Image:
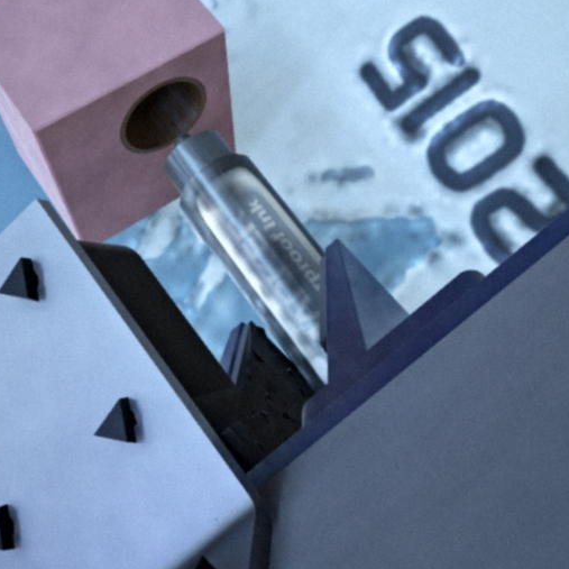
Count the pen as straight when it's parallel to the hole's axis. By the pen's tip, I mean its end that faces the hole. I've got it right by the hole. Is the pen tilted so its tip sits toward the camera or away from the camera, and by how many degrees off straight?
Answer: Tip toward the camera, 5°
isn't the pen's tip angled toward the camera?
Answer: yes
